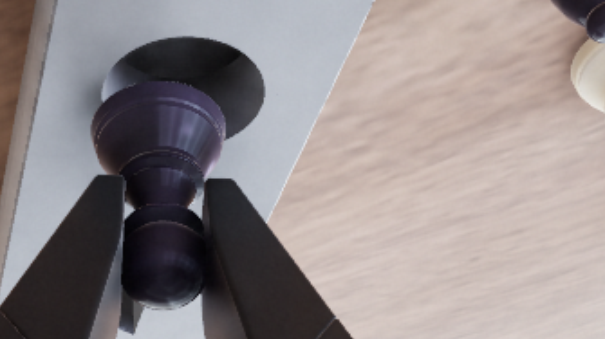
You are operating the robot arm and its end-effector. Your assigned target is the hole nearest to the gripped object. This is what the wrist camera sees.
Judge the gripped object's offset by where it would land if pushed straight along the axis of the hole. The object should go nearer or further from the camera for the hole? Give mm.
Nearer, 3 mm.
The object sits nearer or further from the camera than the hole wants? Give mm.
Further, 3 mm.
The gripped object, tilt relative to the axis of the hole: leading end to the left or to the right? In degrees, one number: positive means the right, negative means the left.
0
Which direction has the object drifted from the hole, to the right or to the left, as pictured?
It has drifted to the left.
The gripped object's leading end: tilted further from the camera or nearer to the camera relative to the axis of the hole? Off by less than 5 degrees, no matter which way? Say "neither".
neither
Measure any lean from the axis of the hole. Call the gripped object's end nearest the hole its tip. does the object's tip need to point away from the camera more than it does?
no
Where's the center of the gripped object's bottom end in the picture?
(158, 130)
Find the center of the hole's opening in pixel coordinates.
(183, 96)
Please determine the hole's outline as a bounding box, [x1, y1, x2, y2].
[102, 36, 265, 148]
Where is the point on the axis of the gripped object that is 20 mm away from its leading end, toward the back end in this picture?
(162, 232)
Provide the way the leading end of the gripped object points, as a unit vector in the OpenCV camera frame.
[-0.05, -0.73, 0.68]
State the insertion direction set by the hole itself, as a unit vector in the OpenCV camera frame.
[-0.04, -0.78, 0.63]
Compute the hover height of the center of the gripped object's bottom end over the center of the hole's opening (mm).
4
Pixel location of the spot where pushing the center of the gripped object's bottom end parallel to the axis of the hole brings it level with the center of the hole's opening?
(157, 112)
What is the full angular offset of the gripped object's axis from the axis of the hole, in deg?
4
